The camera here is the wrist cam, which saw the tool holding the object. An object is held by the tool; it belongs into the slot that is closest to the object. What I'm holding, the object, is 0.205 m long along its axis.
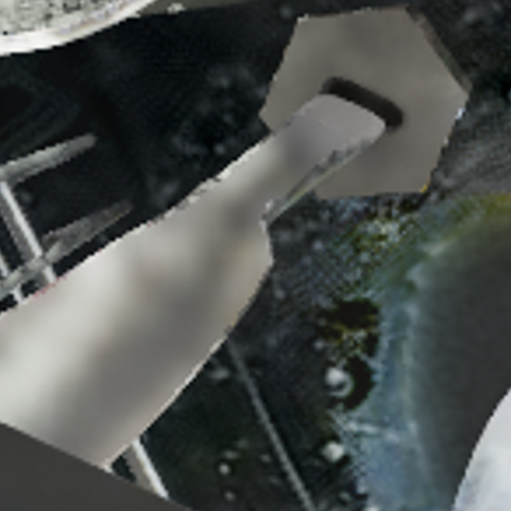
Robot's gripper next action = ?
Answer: It's lined up and straight, so guide it straight in.
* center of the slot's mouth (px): (361, 105)
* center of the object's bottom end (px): (355, 109)
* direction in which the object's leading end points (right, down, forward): [0.16, -0.20, 0.97]
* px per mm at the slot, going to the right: 3.7
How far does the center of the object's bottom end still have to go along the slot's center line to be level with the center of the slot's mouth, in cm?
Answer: Unclear when looking along the axis: probably 0.3 to 3.1 cm. A look from the side would help.
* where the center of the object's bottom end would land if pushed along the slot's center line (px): (366, 100)
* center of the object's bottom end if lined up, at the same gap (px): (350, 114)
